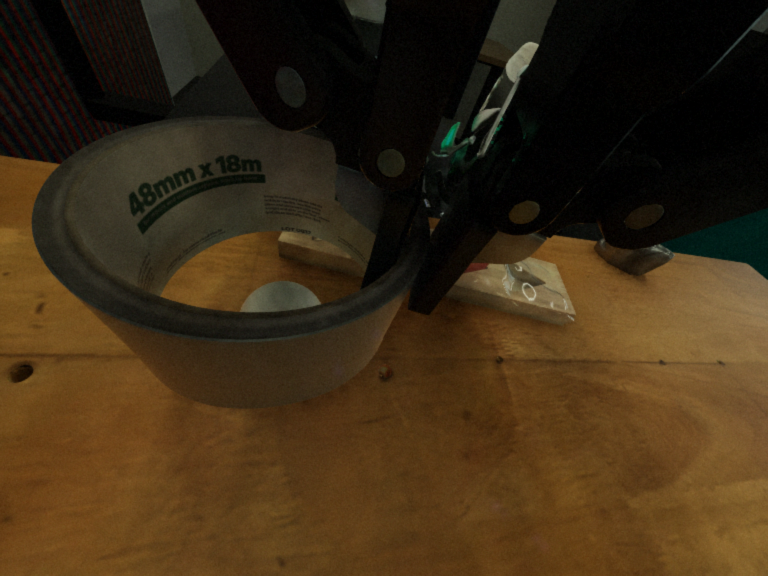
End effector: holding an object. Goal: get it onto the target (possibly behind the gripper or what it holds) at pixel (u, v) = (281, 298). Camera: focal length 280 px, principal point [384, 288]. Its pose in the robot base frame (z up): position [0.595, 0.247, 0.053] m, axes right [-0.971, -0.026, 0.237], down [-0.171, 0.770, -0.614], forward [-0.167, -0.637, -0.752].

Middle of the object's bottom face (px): [278, 293]
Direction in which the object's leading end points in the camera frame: [-0.24, 0.61, 0.75]

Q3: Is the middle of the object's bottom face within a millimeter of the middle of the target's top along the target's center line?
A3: No
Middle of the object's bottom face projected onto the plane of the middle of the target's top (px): [279, 307]

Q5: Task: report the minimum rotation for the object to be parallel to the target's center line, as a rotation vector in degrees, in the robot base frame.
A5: [0, 0, 0]

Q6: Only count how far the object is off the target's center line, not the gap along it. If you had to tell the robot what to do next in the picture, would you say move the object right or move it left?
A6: I'd say move it right.

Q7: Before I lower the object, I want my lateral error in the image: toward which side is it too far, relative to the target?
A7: The left.

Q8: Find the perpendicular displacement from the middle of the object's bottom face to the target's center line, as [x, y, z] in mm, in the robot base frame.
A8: [0.0, -4.7, 0.0]

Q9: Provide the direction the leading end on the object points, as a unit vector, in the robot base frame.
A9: [0.00, 0.00, -1.00]

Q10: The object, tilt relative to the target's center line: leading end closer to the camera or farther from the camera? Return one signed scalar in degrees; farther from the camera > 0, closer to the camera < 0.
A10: 0

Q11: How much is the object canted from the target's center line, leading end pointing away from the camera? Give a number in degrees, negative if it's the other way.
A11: 0

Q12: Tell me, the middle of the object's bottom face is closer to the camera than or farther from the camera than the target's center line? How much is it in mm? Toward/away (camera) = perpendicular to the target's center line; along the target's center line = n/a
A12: Closer, 4.5 mm

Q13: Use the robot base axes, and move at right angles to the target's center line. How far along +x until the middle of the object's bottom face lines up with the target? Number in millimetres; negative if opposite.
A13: 0.0
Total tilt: 0°
